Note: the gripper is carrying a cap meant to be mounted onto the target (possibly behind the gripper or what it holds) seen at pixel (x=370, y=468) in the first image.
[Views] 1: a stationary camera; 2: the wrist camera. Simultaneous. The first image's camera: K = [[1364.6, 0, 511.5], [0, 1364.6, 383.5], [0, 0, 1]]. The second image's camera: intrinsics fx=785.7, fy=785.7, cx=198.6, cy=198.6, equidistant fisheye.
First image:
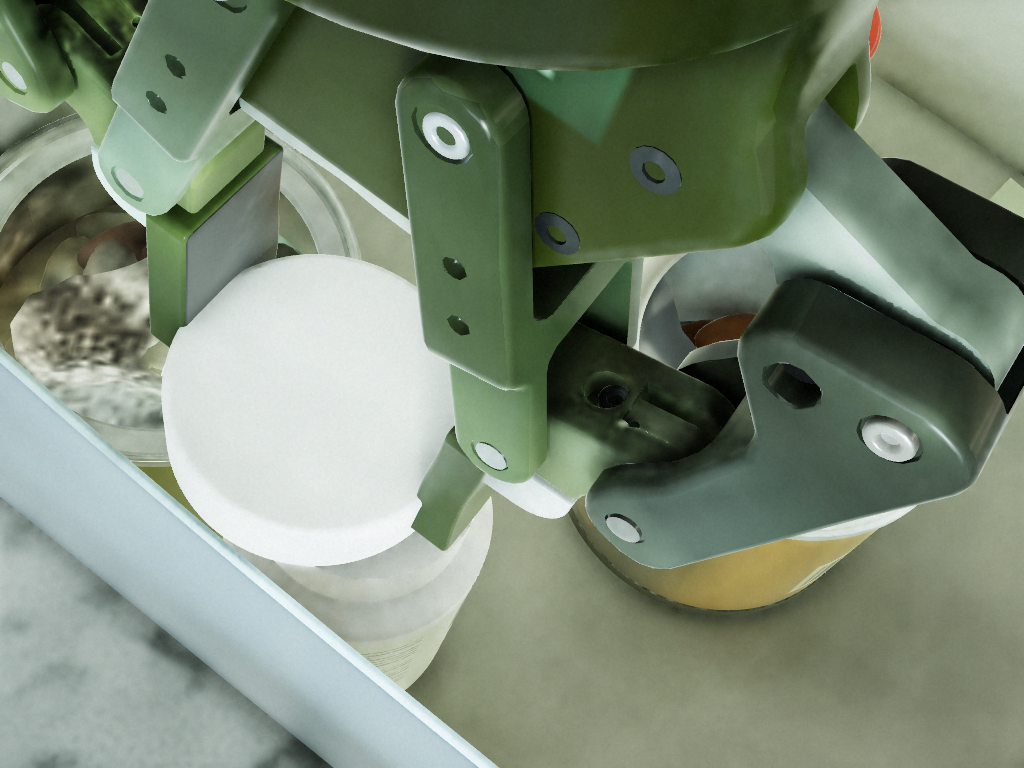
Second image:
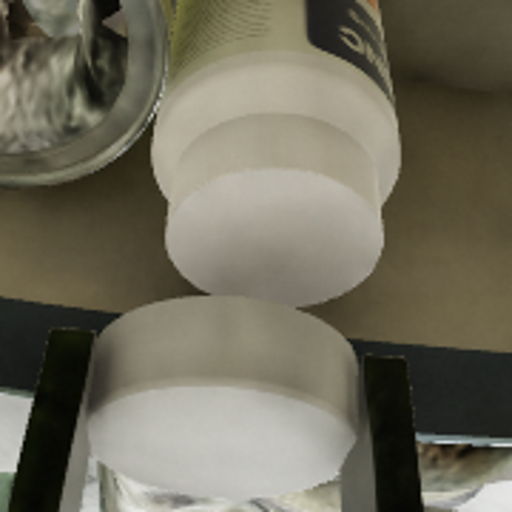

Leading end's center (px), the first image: [316, 425]
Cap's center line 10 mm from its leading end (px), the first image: [320, 401]
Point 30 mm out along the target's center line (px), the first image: [387, 400]
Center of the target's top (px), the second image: [274, 246]
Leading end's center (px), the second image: [224, 371]
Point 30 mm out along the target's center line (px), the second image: [269, 386]
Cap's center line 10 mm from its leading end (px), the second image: [220, 421]
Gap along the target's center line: 23.1 mm
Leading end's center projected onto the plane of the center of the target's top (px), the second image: [231, 269]
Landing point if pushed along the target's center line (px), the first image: [309, 476]
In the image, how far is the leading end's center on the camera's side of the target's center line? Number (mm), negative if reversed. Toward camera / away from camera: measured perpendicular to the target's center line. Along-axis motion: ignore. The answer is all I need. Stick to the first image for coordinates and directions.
+3.7
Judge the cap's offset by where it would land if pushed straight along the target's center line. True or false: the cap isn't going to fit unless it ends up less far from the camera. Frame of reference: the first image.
False
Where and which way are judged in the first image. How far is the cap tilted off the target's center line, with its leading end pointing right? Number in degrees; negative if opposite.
0
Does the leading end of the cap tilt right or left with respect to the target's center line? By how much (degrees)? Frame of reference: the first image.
0°
